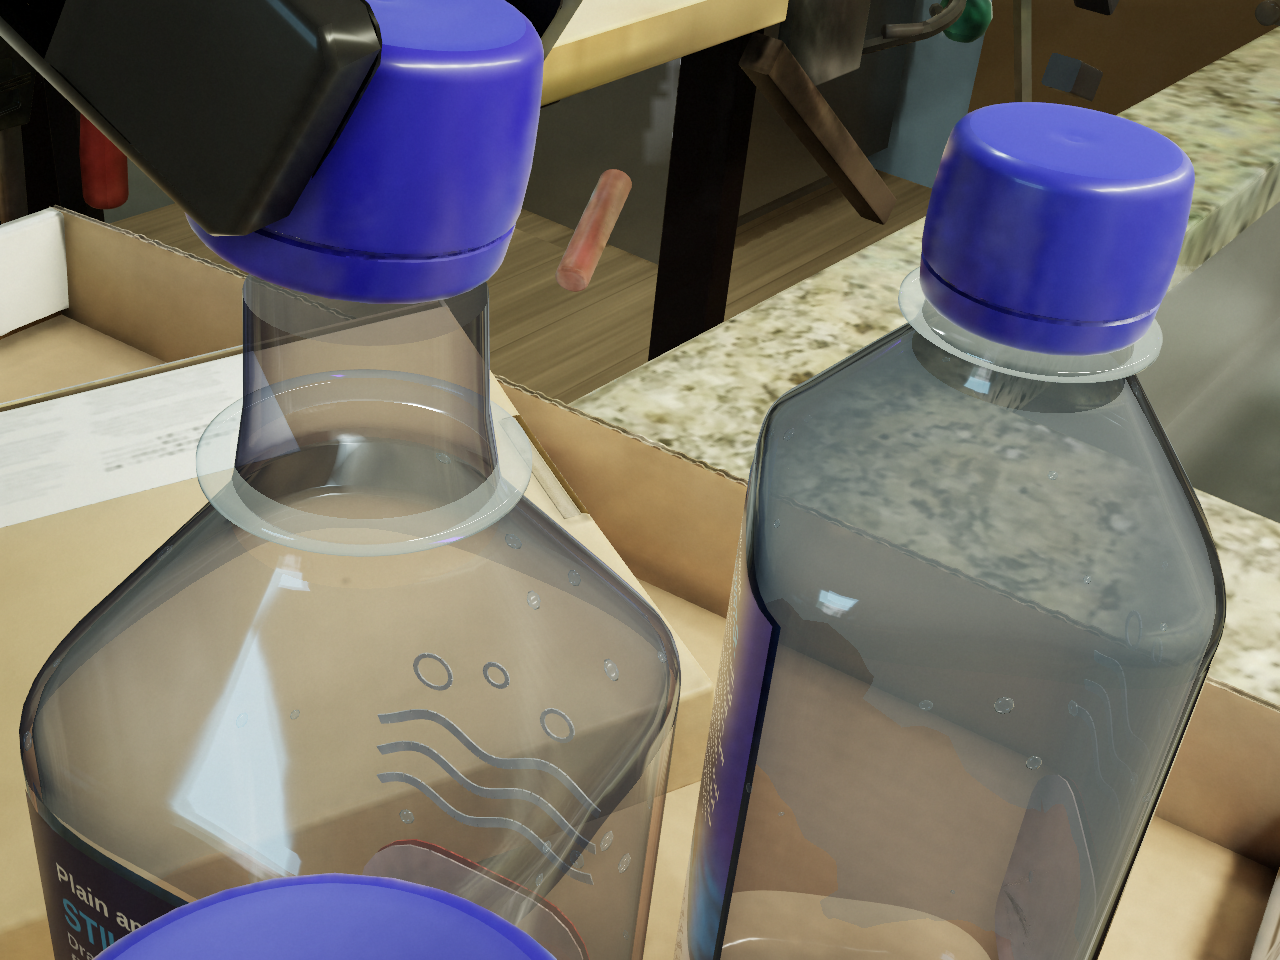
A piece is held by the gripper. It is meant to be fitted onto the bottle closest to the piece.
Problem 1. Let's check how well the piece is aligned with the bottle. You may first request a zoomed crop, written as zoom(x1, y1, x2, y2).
zoom(90, 0, 570, 480)
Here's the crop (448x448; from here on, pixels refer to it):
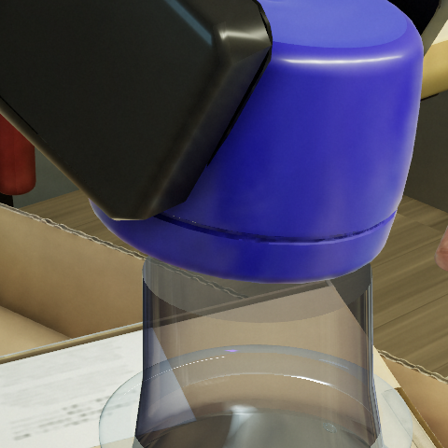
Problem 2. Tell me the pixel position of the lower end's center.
[240, 216]
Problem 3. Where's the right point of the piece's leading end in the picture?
[386, 237]
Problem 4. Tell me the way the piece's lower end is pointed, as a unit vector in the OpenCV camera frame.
[-0.23, 0.82, 0.52]
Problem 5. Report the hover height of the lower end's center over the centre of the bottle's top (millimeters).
6 mm
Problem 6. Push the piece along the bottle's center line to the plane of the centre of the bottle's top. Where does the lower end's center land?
[240, 267]
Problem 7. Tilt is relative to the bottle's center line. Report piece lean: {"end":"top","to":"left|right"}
{"end":"top","to":"right"}
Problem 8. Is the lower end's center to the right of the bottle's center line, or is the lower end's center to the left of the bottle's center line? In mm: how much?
left, 2 mm
